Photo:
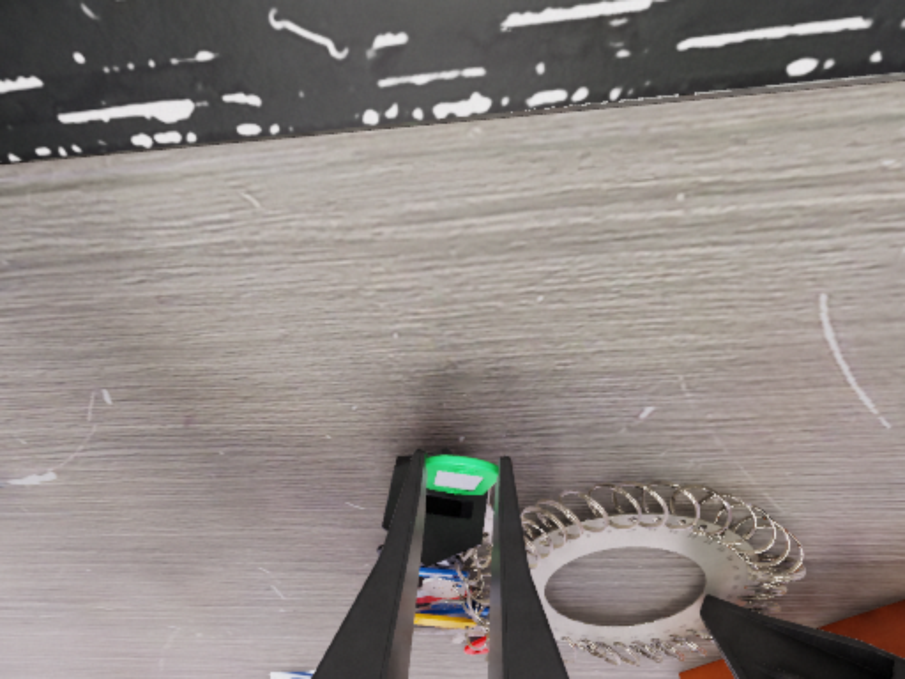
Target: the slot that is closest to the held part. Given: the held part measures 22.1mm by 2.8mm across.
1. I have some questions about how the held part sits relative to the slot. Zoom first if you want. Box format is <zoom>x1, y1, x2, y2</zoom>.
<zoom>340, 410, 520, 590</zoom>
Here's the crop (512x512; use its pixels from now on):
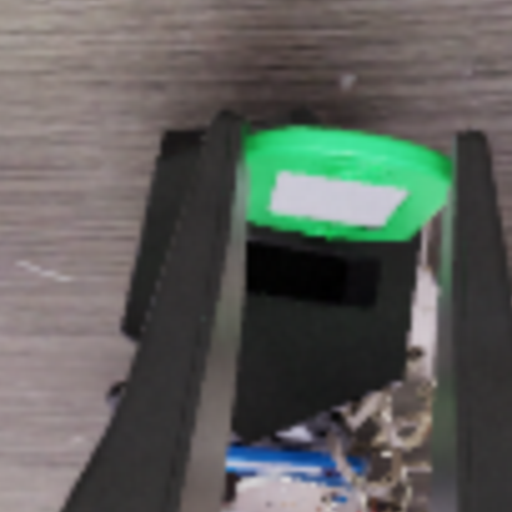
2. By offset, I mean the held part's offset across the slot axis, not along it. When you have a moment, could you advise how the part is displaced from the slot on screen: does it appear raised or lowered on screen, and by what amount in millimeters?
Raised, 5.2 mm
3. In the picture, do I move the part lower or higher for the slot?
Move it lower in the picture.
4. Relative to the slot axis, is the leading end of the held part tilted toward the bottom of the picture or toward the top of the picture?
down
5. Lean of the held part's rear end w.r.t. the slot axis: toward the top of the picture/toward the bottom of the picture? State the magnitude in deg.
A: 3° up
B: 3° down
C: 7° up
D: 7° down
C
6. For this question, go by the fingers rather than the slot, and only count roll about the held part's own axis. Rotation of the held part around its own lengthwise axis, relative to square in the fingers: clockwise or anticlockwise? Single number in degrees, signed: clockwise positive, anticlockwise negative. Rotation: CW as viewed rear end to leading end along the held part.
2
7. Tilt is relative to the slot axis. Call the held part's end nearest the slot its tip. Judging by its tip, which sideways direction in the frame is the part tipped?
Right
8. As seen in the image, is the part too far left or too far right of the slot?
Too far right
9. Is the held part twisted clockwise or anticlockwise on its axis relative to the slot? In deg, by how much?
anticlockwise, 2°
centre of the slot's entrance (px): (278, 268)
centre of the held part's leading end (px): (319, 225)
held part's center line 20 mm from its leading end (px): (333, 199)
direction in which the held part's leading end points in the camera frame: [-0.08, 0.45, 0.89]
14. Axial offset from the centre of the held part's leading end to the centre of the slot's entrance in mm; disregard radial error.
Unclear when looking along the axis: about 0 to 15 mm. A side view would settle it.
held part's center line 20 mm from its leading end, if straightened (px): (341, 220)
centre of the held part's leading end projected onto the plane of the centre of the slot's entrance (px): (316, 226)
